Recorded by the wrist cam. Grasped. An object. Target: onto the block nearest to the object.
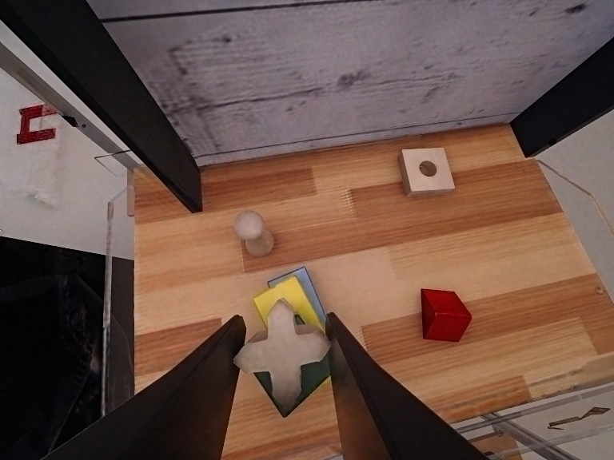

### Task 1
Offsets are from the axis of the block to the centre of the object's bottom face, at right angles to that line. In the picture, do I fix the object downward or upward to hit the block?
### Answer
Fix it downward in the picture.
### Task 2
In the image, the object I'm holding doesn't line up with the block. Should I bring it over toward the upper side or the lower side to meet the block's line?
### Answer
lower
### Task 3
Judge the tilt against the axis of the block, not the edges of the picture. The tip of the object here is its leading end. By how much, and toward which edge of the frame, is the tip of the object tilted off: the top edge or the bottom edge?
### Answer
2° toward the top edge
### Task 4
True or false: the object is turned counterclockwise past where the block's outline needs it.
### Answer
True
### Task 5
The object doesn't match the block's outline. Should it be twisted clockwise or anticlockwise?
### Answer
clockwise
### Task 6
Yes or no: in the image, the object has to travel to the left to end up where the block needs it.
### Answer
No
